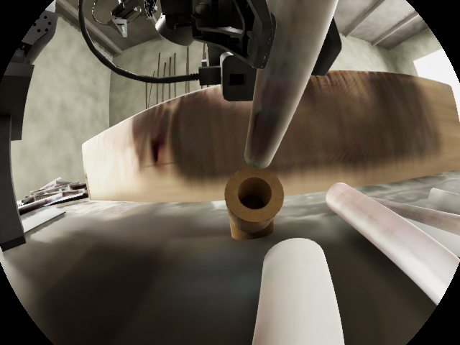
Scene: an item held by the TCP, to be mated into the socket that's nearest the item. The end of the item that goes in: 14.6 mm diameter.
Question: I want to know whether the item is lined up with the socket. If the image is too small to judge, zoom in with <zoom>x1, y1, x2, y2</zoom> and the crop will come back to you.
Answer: <zoom>130, 100, 330, 300</zoom>
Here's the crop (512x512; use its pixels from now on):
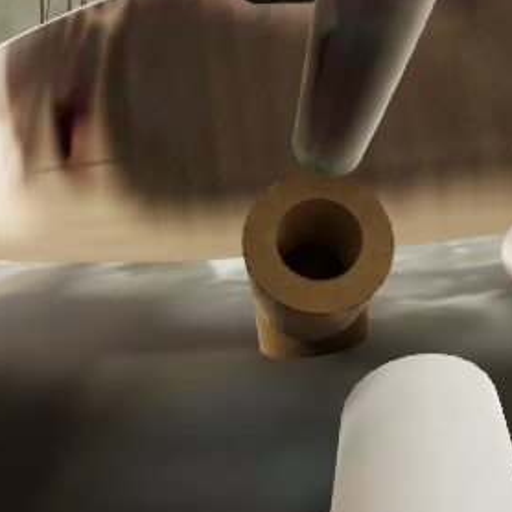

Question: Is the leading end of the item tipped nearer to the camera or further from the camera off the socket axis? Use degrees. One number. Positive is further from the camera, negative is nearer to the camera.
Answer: -5

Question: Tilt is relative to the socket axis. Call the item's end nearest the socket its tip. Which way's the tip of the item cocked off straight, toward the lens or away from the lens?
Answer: Toward

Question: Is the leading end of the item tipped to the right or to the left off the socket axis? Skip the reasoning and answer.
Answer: Left

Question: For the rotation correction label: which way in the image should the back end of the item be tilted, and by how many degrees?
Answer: Left, 6°

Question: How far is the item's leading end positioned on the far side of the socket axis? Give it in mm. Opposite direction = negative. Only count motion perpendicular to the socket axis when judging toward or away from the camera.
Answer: 13.7

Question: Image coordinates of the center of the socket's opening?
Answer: [319, 238]

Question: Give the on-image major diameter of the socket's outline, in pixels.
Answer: 88 px

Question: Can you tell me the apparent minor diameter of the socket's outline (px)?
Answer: 81 px

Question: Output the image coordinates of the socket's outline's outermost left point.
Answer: [276, 229]

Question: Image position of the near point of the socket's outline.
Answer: [311, 279]

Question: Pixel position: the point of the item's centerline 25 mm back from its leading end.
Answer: [358, 47]

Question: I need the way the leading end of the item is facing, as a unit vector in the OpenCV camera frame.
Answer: [-0.07, 0.53, 0.84]

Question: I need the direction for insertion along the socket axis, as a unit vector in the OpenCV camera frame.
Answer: [0.05, 0.48, 0.87]

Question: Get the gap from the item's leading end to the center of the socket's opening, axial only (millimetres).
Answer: 9.8 mm

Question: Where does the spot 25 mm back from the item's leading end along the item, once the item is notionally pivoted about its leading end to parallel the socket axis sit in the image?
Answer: [339, 53]

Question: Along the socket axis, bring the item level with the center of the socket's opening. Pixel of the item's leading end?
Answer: [322, 176]
